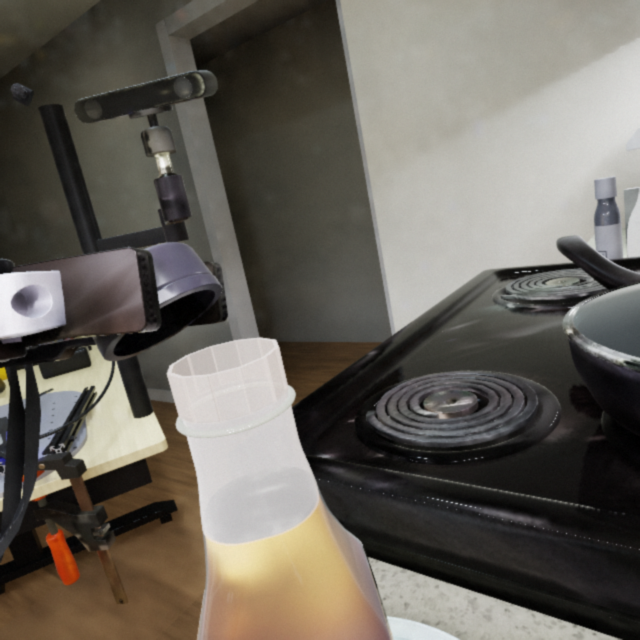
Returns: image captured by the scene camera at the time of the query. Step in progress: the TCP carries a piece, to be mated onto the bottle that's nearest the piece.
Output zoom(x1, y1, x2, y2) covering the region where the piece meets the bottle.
zoom(10, 100, 380, 470)
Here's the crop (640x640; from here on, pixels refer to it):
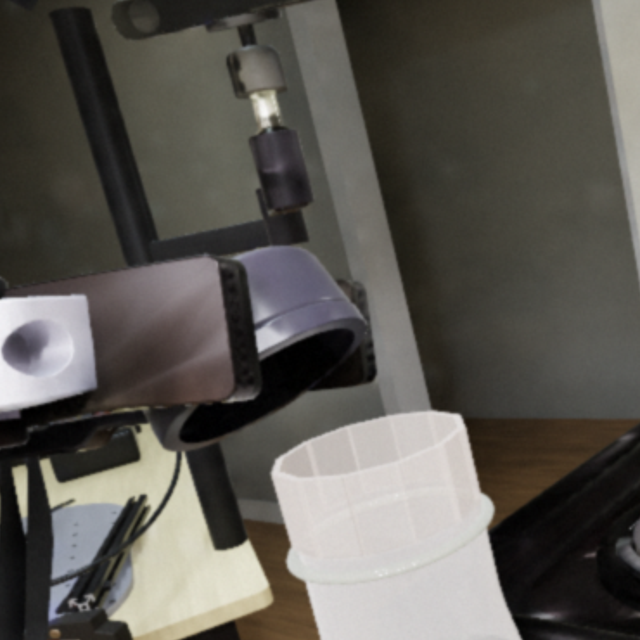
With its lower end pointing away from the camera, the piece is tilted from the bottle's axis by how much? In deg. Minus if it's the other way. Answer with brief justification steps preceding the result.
If it were straight, the piece would be seen about 81° from end-on
It's seen about 104° from end-on
Its top leans 104 - 81 = 23° away from the camera, so its lower end points toward the camera
Answer: -23
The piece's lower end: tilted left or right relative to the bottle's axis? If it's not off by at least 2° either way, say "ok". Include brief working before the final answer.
Lower end at [271, 387]
10 mm back along its center line: [240, 341]
If it were straight, that would be at [256, 332]
The difference has a component of 18.6 px left
At about 5.9 px/mm, that's 18.6 / 5.9 = 3.2 mm
Its top leans asin(3.2 / 10) = 19° that way, so its lower end points right
Answer: right
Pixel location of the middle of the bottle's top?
[369, 442]
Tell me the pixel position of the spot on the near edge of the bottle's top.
[381, 468]
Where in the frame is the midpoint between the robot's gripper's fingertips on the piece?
[318, 325]
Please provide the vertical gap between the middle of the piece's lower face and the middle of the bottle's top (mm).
13.6 mm
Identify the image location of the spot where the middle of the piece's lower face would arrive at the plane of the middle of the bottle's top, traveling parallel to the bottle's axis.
[291, 458]
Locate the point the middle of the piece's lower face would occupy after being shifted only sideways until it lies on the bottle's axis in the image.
[351, 371]
